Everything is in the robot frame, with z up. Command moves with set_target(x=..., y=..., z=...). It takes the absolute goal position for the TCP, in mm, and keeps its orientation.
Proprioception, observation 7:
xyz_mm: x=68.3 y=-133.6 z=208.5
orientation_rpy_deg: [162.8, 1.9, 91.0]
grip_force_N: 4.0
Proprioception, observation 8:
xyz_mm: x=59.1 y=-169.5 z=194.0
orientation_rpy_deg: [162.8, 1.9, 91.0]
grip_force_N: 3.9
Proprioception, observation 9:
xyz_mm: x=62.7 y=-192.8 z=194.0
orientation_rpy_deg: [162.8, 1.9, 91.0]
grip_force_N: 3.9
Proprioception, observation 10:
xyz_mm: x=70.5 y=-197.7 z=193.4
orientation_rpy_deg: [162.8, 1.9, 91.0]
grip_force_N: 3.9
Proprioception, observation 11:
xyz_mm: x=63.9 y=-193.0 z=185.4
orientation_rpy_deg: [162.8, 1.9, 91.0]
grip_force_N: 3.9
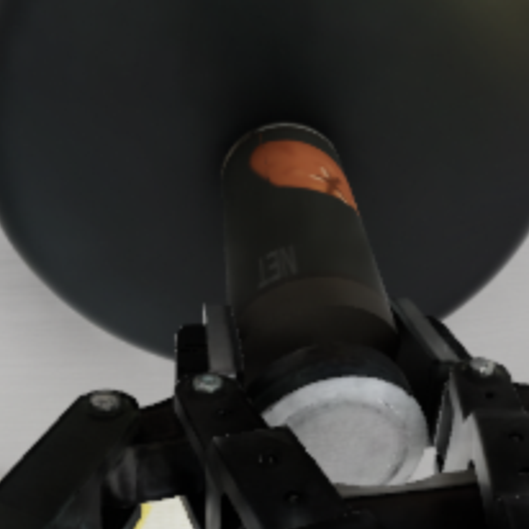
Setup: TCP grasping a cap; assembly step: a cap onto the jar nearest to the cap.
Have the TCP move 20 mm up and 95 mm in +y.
set_target(x=63.9, y=-98.0, z=205.4)
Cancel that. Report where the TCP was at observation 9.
x=62.7 y=-192.8 z=194.0
